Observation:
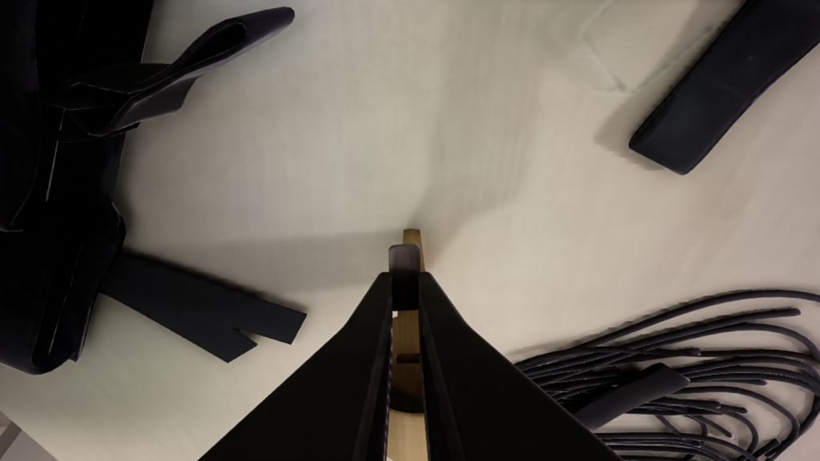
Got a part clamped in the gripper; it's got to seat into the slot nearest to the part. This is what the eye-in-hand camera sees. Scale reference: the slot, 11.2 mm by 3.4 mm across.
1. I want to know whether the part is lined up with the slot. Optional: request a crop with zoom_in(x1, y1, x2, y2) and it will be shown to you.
zoom_in(310, 210, 490, 390)
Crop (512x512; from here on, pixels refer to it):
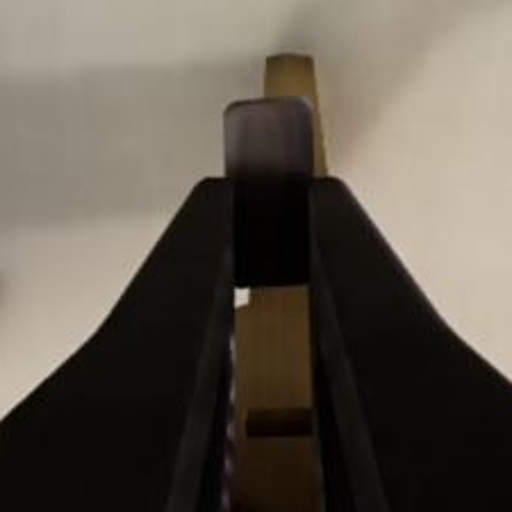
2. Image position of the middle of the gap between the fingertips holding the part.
[271, 225]
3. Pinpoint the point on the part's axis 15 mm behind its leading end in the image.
[266, 148]
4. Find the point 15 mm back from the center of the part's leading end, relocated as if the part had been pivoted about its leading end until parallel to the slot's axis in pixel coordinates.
[267, 174]
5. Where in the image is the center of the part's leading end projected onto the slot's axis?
[299, 356]
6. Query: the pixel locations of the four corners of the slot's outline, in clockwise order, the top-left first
[244, 409], [355, 406], [357, 435], [244, 437]
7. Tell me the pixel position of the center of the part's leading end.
[271, 283]
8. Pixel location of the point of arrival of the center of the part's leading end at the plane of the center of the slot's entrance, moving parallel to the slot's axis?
[273, 348]
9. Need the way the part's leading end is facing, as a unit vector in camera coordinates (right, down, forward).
[0.03, 0.93, 0.36]
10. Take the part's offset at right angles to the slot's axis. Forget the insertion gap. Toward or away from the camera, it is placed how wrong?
Too far away from the camera
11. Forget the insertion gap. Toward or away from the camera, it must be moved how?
Toward the camera
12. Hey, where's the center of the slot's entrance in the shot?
[300, 421]
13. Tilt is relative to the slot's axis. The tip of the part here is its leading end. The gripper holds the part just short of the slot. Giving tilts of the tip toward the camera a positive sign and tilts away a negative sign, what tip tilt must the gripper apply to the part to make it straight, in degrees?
-17°
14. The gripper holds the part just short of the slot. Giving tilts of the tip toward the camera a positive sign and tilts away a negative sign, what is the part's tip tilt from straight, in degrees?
+17°
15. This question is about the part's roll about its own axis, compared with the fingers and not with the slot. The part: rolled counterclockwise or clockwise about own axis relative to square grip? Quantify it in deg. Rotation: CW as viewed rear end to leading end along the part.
2° counterclockwise
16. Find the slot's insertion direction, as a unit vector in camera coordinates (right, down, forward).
[0.02, 0.79, 0.61]
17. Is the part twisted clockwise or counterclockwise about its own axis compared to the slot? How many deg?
2° counterclockwise
